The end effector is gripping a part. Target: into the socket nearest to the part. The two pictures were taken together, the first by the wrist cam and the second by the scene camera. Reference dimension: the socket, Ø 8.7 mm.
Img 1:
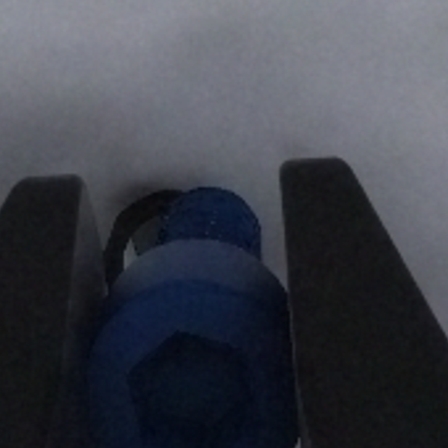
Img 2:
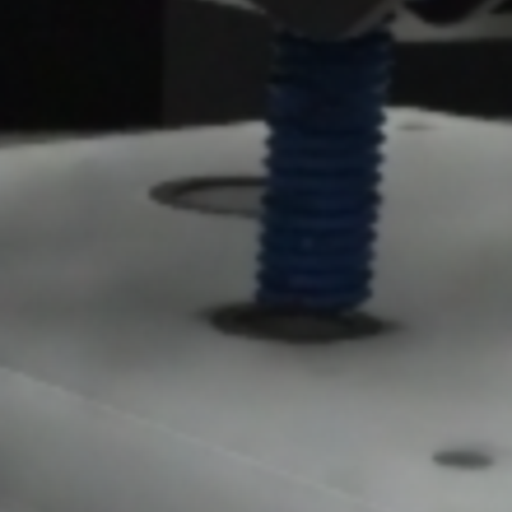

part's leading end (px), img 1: (209, 237)
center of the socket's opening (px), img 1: (176, 267)
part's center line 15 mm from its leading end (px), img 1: (201, 309)
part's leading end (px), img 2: (312, 299)
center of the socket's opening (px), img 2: (294, 321)
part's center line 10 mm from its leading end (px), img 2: (323, 150)
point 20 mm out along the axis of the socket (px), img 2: (310, 26)
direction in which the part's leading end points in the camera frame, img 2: [-0.04, 0.92, 0.38]
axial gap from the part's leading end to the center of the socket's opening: 2.5 mm
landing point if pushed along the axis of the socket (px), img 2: (310, 335)
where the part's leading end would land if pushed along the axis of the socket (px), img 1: (210, 226)
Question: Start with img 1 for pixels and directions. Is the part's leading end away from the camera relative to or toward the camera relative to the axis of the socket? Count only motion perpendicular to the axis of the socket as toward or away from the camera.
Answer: toward
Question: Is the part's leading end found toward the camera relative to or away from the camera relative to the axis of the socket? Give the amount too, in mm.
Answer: 3.5 mm toward
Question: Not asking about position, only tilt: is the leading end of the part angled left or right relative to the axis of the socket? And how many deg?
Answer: 1° right
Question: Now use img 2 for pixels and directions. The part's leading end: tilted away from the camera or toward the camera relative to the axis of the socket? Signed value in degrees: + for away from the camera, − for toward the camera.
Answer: -1
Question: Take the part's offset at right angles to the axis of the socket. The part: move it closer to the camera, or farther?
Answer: Farther
